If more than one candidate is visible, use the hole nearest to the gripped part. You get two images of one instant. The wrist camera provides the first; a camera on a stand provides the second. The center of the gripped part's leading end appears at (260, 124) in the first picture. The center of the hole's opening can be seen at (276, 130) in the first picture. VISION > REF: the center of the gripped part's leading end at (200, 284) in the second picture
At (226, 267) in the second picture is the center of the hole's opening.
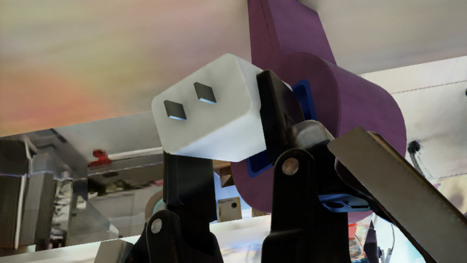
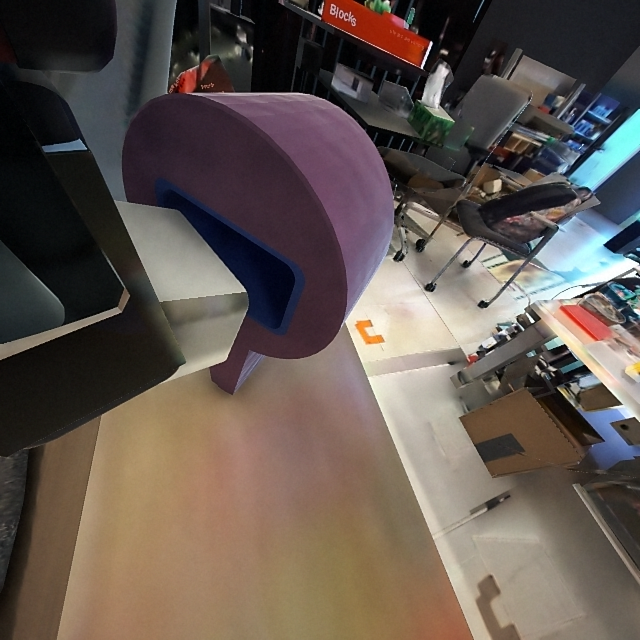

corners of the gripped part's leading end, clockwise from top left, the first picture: (218, 118), (289, 80), (308, 130), (233, 165)
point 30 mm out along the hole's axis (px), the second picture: (123, 335)

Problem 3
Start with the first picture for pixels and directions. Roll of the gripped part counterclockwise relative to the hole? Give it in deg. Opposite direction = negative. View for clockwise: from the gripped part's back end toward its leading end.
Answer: 1
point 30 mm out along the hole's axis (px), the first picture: (221, 112)

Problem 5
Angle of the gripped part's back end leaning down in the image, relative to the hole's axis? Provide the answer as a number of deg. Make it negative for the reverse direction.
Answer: 0

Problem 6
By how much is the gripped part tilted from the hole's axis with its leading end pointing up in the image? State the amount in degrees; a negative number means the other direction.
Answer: 0
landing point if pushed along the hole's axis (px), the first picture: (277, 129)
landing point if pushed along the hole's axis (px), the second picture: (225, 267)
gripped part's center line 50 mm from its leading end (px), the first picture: (195, 103)
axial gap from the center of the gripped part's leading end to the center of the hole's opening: 9 mm
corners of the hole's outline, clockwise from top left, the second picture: (160, 182), (299, 270), (278, 333), (173, 264)

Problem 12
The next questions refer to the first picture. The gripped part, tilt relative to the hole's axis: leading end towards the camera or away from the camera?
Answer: away

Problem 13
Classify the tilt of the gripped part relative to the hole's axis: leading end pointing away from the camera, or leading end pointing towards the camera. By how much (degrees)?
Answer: away, 27 degrees
